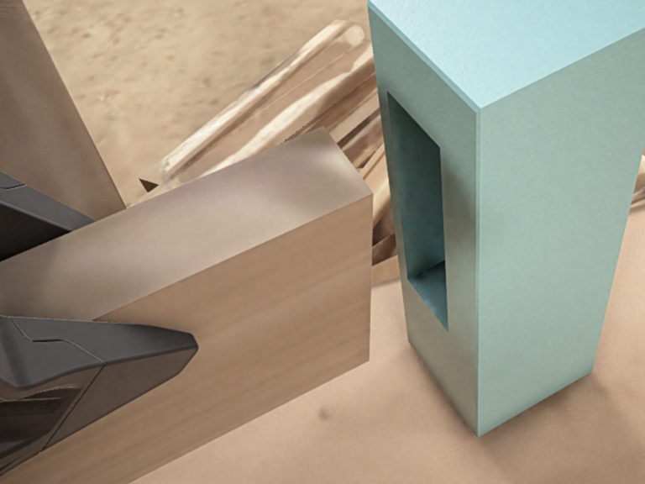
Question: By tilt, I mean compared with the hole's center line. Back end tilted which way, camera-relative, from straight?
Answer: Toward the camera.
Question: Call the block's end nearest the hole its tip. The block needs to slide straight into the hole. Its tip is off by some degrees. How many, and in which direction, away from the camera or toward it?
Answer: 4 degrees, away from the camera.
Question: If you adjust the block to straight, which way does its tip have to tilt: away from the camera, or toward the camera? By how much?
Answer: Toward the camera, 4 degrees
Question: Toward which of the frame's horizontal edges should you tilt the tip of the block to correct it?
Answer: Toward the top edge
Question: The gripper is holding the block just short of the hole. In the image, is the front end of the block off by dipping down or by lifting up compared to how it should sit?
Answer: down
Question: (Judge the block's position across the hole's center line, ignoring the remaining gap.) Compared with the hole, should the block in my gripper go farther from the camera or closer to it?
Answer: It should go farther from the camera.
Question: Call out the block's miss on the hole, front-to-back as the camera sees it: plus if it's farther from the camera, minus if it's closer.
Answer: -3.5 mm
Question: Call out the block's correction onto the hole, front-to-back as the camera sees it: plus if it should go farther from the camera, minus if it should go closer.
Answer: +3.5 mm
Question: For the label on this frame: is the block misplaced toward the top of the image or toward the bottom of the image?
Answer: Top
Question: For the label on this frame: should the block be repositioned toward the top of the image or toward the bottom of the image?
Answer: Bottom
